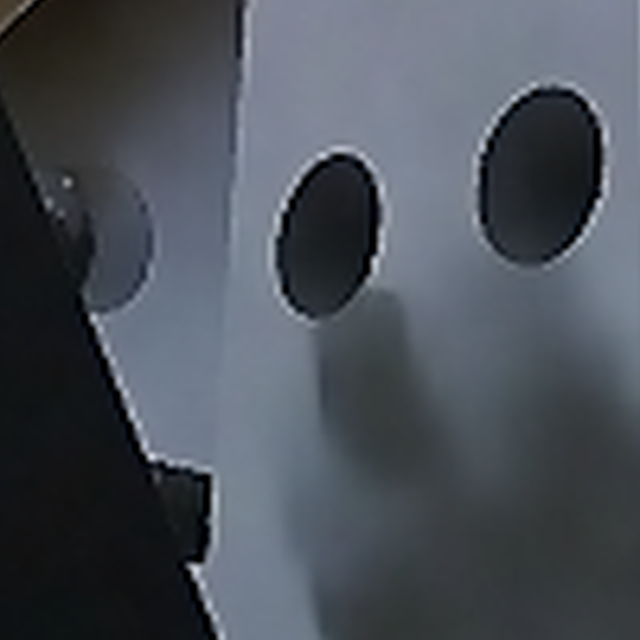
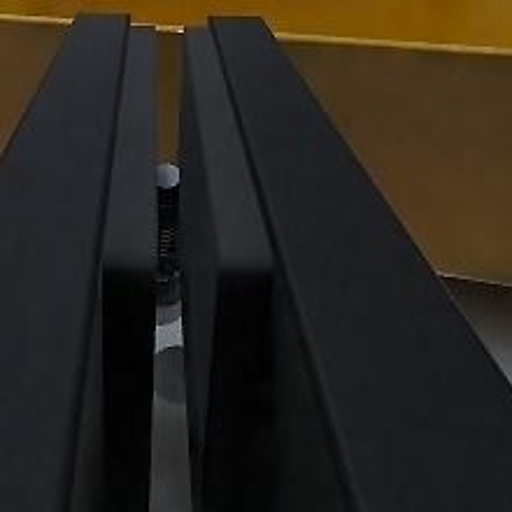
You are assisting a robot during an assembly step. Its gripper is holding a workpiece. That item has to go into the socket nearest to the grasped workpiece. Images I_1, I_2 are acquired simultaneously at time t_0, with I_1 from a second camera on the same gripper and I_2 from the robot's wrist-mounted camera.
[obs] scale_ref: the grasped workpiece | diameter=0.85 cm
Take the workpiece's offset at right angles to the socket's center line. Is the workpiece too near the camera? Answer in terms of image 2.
Yes
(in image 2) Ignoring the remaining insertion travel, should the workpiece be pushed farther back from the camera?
Yes.
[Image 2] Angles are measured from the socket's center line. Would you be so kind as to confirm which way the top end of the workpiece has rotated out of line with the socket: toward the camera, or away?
Toward
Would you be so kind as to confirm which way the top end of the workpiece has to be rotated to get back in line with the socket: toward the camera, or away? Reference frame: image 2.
Away
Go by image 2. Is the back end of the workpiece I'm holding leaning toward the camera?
Yes.
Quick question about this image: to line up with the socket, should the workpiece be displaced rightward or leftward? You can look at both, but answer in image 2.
It should be displaced rightward.
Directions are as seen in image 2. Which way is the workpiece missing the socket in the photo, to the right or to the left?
It's missing it to the left.
